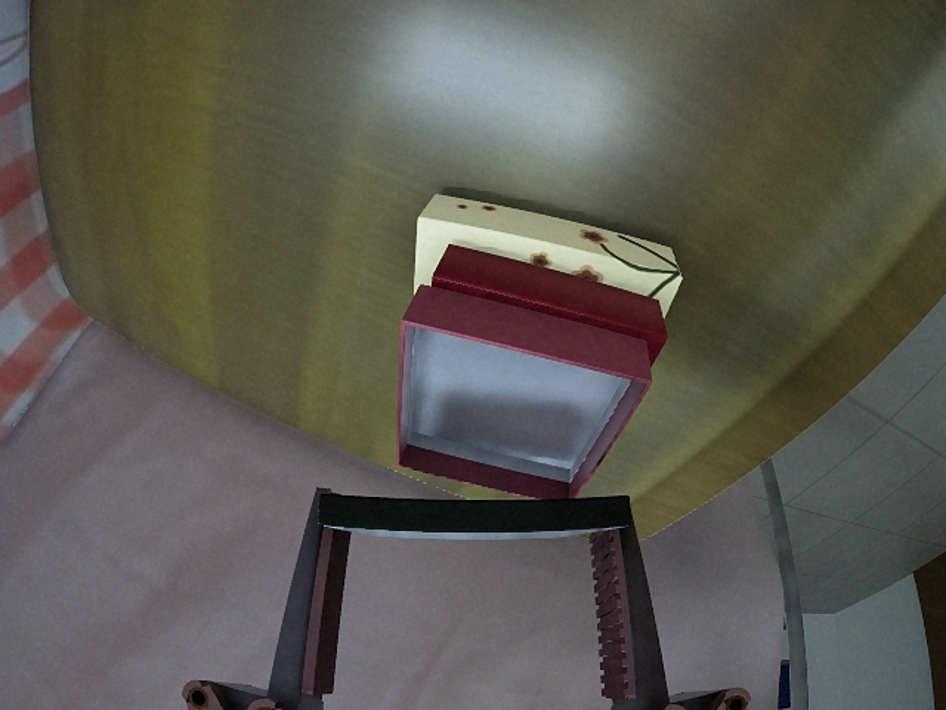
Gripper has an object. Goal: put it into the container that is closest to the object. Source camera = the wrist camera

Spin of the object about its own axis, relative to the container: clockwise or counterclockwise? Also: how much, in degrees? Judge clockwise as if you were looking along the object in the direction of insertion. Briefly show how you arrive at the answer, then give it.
Across its leading end, its midline runs from (354, 508) to (586, 510)
Matched to the container, that would run from (353, 507) to (583, 511)
So it's rolled about 4° counterclockwise
So: Counterclockwise, 4 degrees
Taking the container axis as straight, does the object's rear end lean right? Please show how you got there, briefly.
Leading end at (471, 512)
10 mm back along its center line: (471, 543)
If it were straight, that would be at (465, 539)
The difference has a component of 6.4 px right
At about 3.15 px/mm, that's 6.4 / 3.15 = 2.0 mm
Its rear end leans asin(2.0 / 10) = 12° that way, so its leading end points left
So: Yes
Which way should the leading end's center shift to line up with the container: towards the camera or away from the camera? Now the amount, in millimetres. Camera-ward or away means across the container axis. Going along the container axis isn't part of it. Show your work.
Leading end at (471, 512), container at (502, 433)
Gap along the axis ≈ 34.7 mm
Pushed straight in, it lands at (489, 431)
Its miss has a component of 0.8 px away from the camera
Scale that way ≈ 1.64 px/mm
Offset = 0.8 / 1.64 = 0.5 mm
So: Towards, 0.5 mm
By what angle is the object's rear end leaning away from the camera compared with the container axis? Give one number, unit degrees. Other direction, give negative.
22
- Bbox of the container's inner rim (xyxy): [398, 323, 648, 505]
